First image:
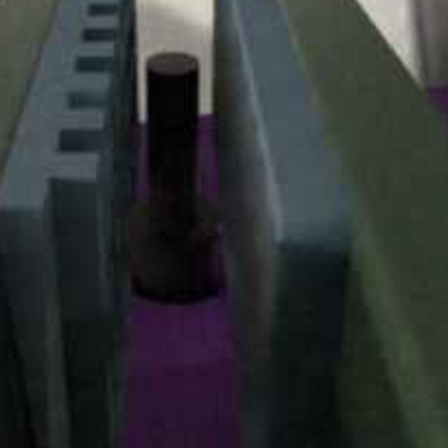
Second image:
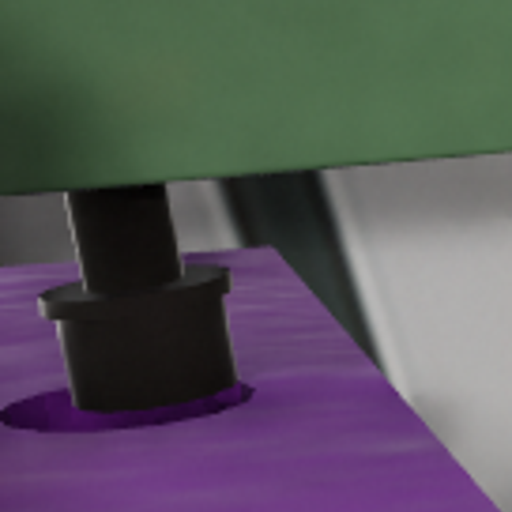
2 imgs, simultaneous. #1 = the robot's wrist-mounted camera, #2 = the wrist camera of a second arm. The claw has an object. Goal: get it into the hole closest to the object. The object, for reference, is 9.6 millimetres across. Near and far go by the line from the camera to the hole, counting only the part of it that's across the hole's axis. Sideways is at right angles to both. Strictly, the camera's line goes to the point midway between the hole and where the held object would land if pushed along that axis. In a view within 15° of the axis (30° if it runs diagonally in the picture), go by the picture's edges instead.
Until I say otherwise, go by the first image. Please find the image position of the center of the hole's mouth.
[174, 259]
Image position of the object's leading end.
[173, 266]
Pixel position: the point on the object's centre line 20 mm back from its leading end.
[172, 91]
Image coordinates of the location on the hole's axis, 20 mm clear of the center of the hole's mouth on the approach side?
[175, 95]
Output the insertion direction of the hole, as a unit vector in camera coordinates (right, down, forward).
[0.03, 0.89, 0.46]
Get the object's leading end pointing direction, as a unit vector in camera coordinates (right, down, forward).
[0.03, 0.92, 0.39]
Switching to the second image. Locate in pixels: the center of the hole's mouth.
[128, 402]
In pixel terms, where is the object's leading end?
[157, 392]
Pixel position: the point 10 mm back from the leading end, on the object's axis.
[119, 207]
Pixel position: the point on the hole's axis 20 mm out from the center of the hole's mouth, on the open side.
[78, 22]
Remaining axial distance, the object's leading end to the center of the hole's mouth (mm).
0.5 mm
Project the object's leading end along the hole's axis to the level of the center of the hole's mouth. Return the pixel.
[159, 401]
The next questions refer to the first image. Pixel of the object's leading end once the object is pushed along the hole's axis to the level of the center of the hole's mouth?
[173, 270]
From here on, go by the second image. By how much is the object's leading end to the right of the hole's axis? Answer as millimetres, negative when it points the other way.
1.5
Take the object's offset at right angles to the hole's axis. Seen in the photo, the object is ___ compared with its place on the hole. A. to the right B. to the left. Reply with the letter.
A
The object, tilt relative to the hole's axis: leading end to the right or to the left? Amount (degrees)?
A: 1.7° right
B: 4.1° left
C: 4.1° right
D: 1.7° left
C
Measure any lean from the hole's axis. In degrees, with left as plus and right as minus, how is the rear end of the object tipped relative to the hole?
+4.1°
